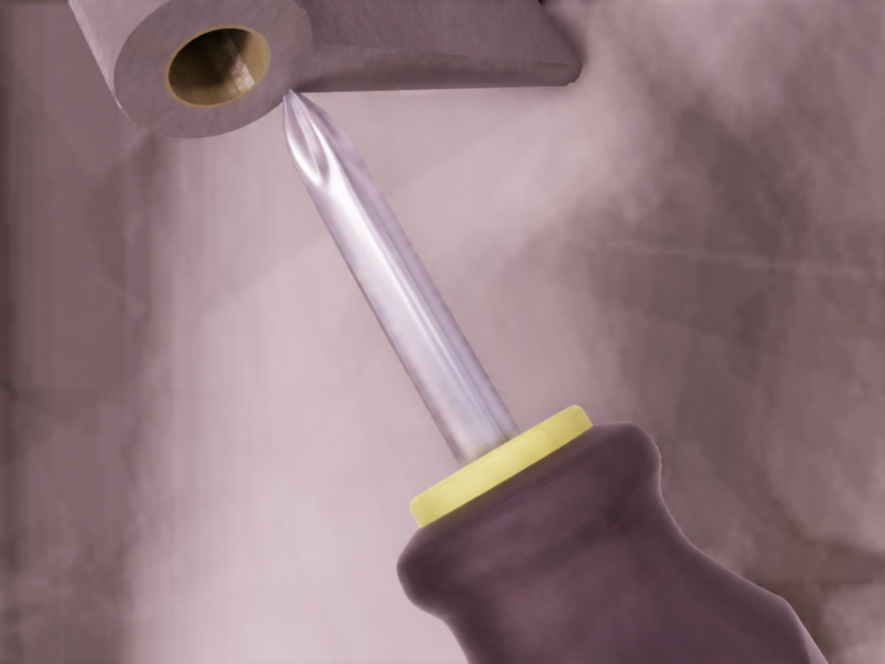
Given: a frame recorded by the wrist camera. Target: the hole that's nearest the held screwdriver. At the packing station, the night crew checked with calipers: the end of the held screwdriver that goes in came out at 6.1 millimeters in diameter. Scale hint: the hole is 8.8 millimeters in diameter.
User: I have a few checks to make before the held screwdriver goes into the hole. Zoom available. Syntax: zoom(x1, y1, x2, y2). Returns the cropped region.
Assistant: zoom(80, 0, 420, 340)
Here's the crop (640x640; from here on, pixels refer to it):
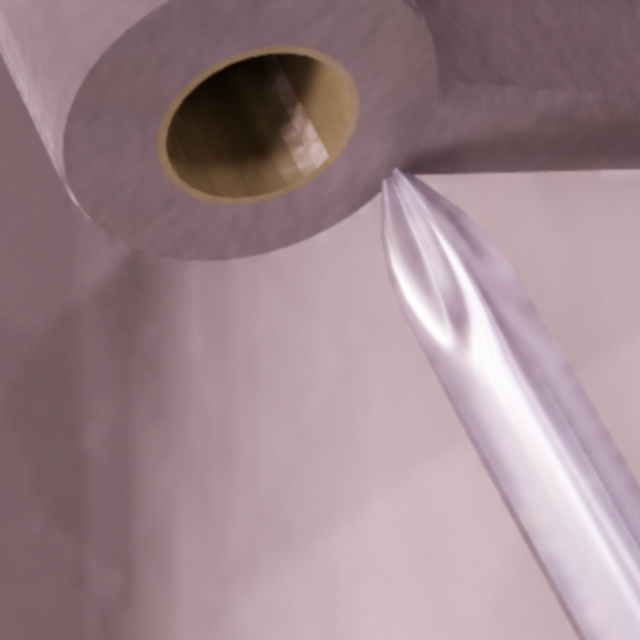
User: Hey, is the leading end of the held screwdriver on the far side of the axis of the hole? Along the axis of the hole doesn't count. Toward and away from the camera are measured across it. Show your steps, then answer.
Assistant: Leading end at (396, 178), hole at (261, 129)
Gap along the axis ≈ 0.8 mm
Pushed straight in, it lands at (389, 166)
Its miss has a component of 90.8 px away from the camera
Scale that way ≈ 13.8 px/mm
Offset = 90.8 / 13.8 = 6.6 mm
Answer: Yes
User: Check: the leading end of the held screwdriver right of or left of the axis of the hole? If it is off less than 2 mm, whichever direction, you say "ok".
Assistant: Right
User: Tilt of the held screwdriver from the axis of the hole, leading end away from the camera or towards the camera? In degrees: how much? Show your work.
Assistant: If it were straight, the held screwdriver would be seen about 54° from end-on
It's seen about 57° from end-on
Its back end leans 57 - 54 = 3° away from the camera, so its leading end points towards the camera
Answer: 3 deg towards
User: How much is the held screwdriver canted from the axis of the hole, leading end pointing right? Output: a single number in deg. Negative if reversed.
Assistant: 0
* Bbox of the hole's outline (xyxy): [166, 53, 350, 198]
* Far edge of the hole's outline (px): (295, 183)
